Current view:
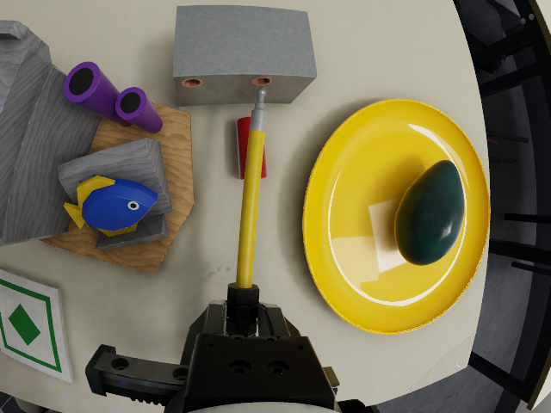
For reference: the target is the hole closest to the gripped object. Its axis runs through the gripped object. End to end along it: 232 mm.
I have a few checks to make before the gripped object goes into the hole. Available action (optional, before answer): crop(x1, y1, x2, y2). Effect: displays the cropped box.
crop(220, 50, 320, 150)
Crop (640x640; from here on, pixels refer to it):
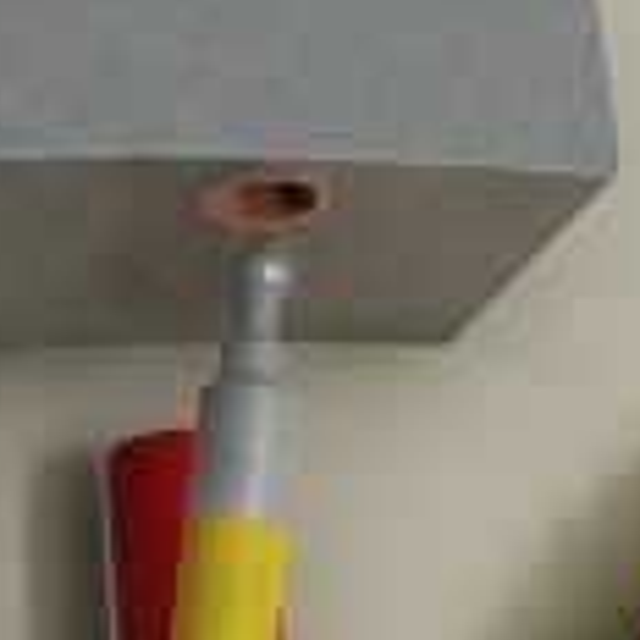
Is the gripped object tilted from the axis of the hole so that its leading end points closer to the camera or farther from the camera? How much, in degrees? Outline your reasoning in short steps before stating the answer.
If it were straight, the gripped object would be seen about 67° from end-on
It's seen about 63° from end-on
Its tail end leans 67 - 63 = 4° closer to the camera, so its leading end points farther from the camera
Answer: 4° farther
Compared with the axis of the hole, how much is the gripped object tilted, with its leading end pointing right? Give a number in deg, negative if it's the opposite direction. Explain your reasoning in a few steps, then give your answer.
Leading end at (266, 233)
30 mm back along its center line: (234, 526)
If it were straight, that would be at (290, 532)
The difference has a component of 55.2 px left
At about 11.01 px/mm, that's 55.2 / 11.01 = 5.0 mm
Its tail end leans asin(5.0 / 30) = 10° that way, so its leading end points right
Answer: 10
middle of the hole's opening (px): (265, 201)
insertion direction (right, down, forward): [-0.08, -1.00, -0.05]
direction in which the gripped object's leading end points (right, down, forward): [0.09, -1.00, 0.03]
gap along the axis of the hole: 3.5 mm
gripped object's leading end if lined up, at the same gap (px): (268, 234)
